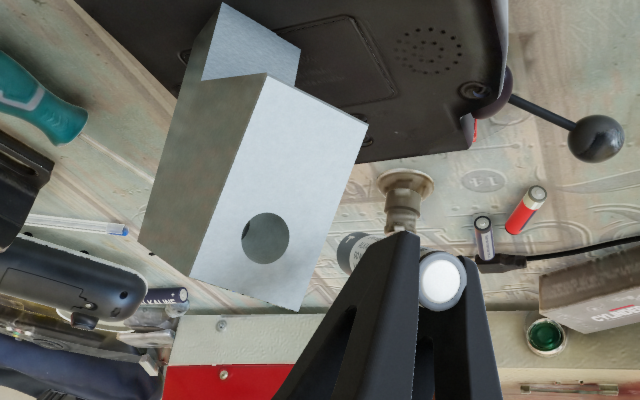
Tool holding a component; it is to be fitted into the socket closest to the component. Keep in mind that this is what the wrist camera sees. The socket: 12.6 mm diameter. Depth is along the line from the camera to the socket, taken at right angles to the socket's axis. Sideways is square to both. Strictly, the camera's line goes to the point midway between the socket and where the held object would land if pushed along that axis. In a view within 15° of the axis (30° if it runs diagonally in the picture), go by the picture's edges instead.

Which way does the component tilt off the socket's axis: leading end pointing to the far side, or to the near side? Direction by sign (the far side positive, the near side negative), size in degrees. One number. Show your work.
If it were straight, the component would be seen about 33° from end-on
It's seen about 20° from end-on
Its tail end leans 33 - 20 = 13° to the near side, so its leading end points to the far side
Final answer: 13
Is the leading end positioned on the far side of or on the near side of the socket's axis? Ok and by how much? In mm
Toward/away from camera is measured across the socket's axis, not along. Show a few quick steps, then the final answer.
Leading end at x=355, y=253, socket at x=265, y=238
Gap along the axis ≈ 16.2 mm
Pushed straight in, it lands at x=322, y=241
Its miss has a component of 53.9 px to the far side
Scale that way ≈ 3.62 px/mm
Offset = 53.9 / 3.62 = 14.9 mm
Final answer: 14.9 mm to the far side
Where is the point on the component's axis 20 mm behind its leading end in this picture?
x=387, y=264
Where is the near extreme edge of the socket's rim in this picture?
x=243, y=230
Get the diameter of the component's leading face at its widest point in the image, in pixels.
44
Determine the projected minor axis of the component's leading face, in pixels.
41
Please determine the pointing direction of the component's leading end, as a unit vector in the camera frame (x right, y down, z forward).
[-0.28, -0.03, 0.96]
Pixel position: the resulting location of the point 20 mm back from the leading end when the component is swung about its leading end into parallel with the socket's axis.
x=405, y=271
